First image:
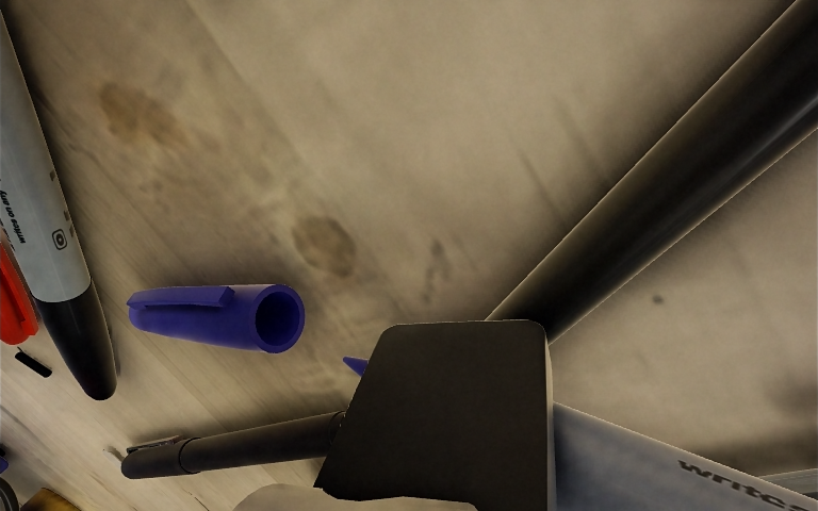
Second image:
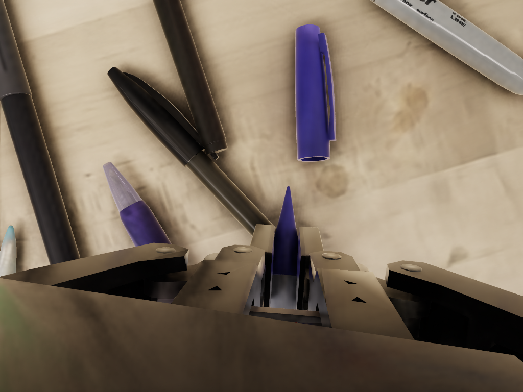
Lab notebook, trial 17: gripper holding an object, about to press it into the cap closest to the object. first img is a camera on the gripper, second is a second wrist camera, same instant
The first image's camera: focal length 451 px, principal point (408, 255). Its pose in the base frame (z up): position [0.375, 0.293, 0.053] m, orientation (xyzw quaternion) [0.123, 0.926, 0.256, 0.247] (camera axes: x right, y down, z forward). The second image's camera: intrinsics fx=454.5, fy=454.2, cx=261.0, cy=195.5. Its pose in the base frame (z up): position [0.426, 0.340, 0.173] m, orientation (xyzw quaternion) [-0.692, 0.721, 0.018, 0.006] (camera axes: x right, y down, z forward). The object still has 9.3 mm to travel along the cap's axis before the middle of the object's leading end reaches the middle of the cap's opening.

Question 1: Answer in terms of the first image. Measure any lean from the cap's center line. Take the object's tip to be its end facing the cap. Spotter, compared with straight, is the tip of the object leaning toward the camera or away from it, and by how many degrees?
Away from the camera, 4°
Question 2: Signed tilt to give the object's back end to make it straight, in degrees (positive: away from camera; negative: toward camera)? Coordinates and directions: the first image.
+4°
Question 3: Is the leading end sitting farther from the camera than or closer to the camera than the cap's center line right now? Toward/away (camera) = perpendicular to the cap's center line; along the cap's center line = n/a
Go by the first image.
farther
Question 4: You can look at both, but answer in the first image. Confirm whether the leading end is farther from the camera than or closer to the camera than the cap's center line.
farther
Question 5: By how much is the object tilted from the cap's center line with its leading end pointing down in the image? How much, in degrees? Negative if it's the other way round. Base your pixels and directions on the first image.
-12
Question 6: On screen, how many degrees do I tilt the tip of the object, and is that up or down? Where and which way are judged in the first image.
12°, down
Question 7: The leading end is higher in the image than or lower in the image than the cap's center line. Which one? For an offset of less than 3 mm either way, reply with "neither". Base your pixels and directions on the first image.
lower
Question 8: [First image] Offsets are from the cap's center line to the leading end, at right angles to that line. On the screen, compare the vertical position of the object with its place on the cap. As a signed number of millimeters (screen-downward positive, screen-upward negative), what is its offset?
+6 mm
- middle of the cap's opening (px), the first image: (278, 318)
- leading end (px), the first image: (344, 359)
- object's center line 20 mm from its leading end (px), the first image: (434, 399)
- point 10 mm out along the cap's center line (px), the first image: (318, 320)
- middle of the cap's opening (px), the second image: (313, 159)
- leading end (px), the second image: (288, 186)
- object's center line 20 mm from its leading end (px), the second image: (285, 241)
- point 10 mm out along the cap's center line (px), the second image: (315, 186)
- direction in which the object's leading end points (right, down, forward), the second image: [0.06, -0.96, 0.27]
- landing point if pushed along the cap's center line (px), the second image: (287, 160)
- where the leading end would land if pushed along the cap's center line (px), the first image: (307, 354)
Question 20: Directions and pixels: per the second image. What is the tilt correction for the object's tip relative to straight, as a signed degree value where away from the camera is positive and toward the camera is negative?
-11°
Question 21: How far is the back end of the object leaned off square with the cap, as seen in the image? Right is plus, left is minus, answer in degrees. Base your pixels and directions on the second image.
-5°
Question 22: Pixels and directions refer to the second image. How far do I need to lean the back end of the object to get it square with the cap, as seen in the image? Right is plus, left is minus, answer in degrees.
5°
